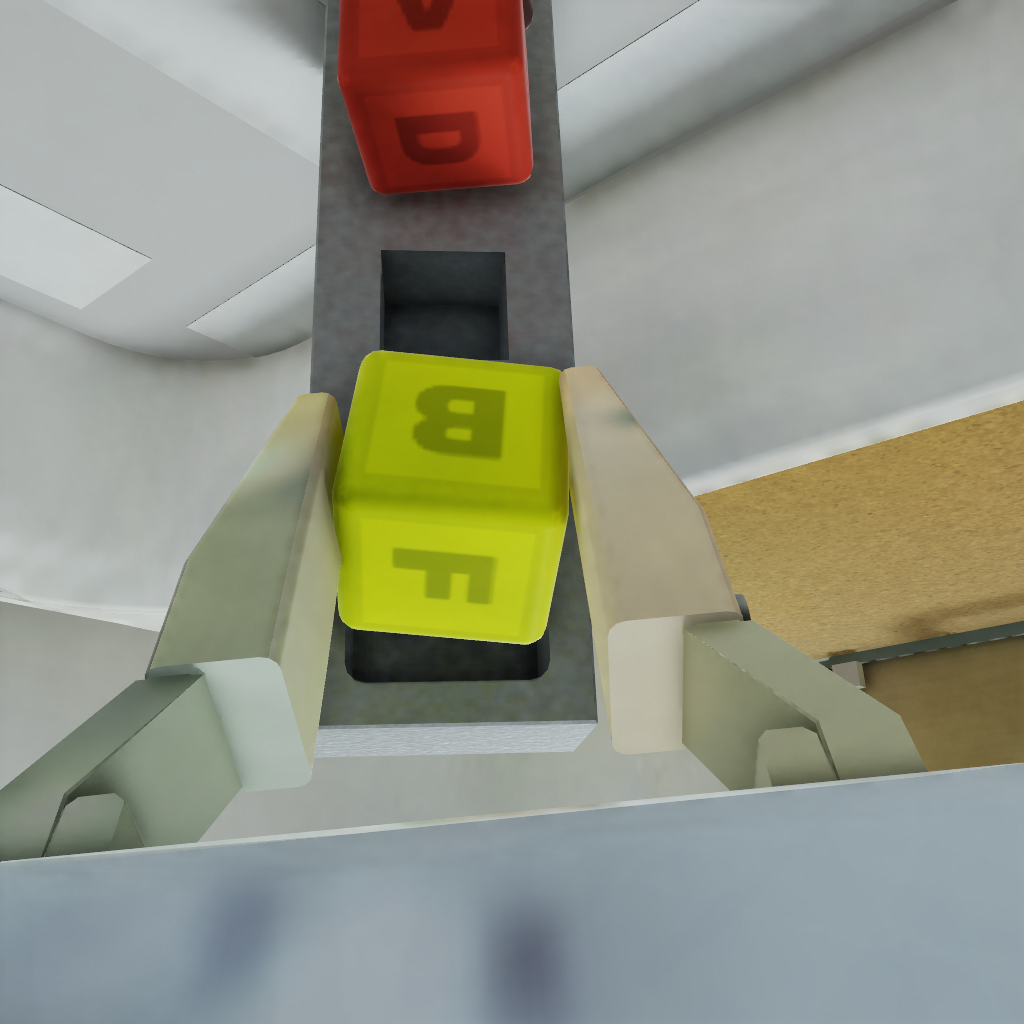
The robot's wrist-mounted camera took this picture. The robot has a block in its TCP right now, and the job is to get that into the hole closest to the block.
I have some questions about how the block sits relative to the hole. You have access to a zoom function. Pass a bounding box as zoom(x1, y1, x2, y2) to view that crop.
zoom(220, 340, 720, 840)
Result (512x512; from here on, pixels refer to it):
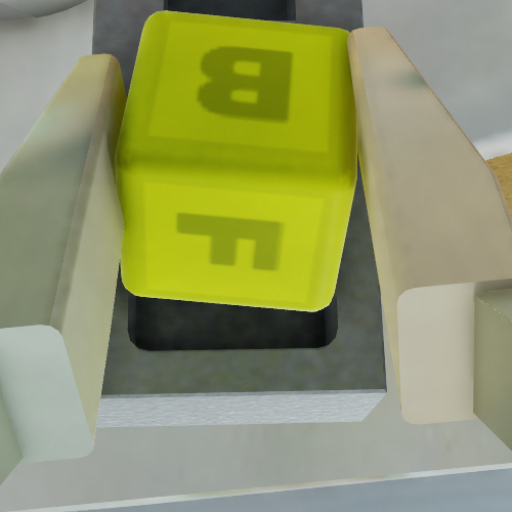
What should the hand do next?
Swing the block's rear end 21 degrees toward the camera, pivoting on its leading end. Turn it 6 degrees counterclockwise, as seen from its rear end. Then guide it straight in.
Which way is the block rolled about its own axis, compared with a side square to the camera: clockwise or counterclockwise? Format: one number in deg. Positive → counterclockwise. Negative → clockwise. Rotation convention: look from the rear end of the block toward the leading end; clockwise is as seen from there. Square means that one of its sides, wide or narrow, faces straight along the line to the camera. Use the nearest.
-2
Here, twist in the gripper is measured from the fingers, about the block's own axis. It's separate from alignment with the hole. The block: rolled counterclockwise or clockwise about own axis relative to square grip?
Clockwise
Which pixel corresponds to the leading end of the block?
(234, 230)
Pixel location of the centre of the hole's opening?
(232, 248)
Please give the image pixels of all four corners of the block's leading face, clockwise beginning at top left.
(151, 152), (331, 169), (327, 318), (123, 300)
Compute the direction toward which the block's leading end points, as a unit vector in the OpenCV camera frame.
[-0.09, 0.67, 0.74]
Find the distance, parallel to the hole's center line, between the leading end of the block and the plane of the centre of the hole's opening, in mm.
10.6 mm
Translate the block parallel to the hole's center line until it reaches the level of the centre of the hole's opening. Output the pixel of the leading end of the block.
(233, 249)
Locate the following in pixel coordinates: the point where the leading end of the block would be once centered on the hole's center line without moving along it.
(234, 229)
